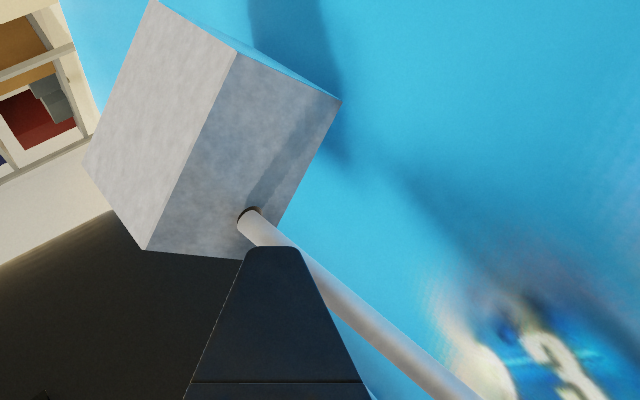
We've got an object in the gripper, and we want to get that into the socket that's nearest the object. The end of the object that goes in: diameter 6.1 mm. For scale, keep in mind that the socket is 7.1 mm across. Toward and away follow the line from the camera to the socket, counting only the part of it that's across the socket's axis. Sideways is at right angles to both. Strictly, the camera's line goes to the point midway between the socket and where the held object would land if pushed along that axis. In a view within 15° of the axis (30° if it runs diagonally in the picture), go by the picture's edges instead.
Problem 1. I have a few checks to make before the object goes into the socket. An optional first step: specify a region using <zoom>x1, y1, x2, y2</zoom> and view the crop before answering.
<zoom>190, 140, 360, 310</zoom>
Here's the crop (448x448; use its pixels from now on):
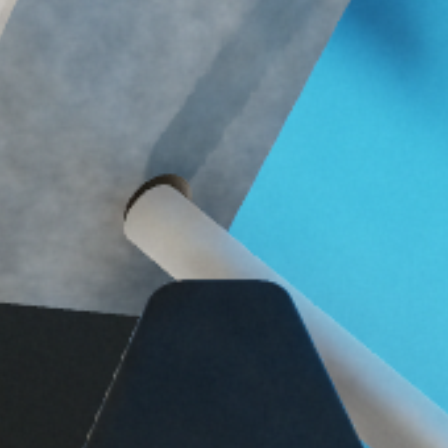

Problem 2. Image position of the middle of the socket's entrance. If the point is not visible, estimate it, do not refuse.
[158, 207]

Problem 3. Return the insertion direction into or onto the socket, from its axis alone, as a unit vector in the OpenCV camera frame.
[-0.60, -0.49, 0.63]

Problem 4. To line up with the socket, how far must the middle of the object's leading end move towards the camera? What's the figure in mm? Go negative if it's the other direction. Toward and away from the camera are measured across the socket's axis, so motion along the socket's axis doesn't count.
-1.6

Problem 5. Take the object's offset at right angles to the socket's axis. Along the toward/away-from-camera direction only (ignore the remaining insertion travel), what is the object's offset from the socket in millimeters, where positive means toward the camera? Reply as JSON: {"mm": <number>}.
{"mm": 1.6}

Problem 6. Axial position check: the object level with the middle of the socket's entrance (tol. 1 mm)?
yes

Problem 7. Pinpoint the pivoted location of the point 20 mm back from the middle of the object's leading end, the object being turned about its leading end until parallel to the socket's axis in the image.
[274, 337]

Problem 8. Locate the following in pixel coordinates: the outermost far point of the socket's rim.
[176, 226]

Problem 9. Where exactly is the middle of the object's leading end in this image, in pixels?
[147, 210]

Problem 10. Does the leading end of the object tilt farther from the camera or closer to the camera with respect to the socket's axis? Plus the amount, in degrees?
13° closer

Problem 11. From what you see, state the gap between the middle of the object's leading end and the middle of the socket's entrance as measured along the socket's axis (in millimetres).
0.8

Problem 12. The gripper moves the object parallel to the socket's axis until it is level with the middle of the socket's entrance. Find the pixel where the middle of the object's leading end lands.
[142, 205]

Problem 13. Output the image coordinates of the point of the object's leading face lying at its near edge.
[135, 197]
